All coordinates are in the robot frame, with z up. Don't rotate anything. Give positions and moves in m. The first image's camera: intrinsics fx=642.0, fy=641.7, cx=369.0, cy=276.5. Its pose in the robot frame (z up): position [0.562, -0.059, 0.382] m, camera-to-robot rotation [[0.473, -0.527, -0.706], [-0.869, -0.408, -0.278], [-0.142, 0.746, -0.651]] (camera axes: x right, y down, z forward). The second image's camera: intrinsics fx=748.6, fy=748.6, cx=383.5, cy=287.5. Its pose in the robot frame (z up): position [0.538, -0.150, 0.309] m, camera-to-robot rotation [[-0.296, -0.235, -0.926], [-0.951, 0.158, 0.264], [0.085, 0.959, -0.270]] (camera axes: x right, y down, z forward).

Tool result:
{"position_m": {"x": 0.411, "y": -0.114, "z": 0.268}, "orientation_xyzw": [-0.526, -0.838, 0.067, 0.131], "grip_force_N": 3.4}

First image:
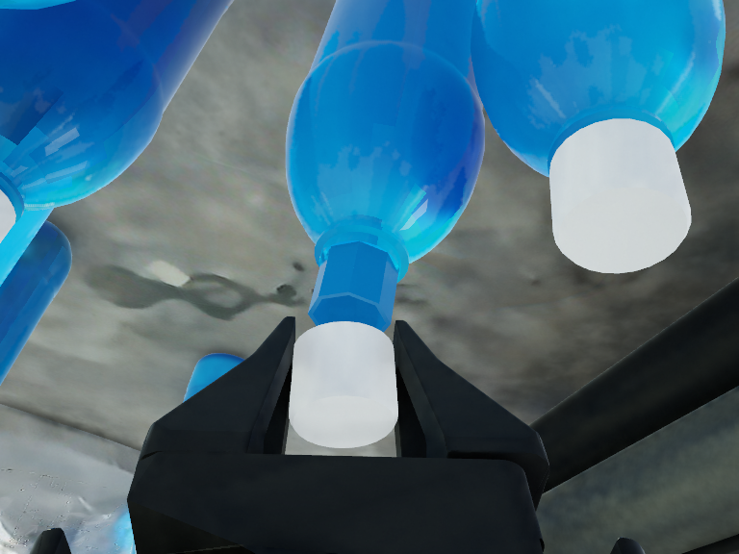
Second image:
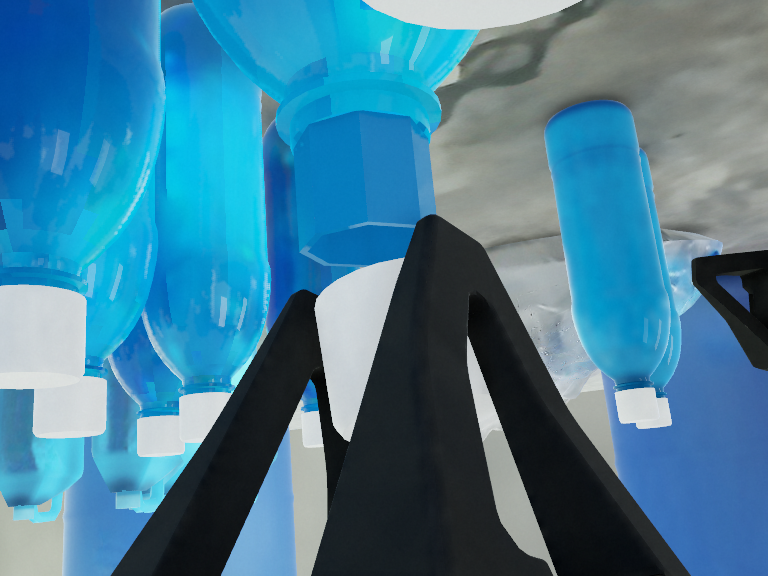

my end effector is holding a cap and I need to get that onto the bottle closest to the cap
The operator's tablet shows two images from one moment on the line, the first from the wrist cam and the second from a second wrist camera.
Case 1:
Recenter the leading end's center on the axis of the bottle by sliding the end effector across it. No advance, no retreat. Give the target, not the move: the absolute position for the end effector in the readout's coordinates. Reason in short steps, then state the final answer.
Now at {"x": 0.411, "y": -0.114, "z": 0.268}
Move by {"x": 0.006, "y": 0.003, "z": 0.000}
x: 0.411 + 0.006 = 0.417
y: -0.114 + 0.003 = -0.111
z: 0.268 + 0.000 = 0.268
=> {"x": 0.417, "y": -0.111, "z": 0.268}
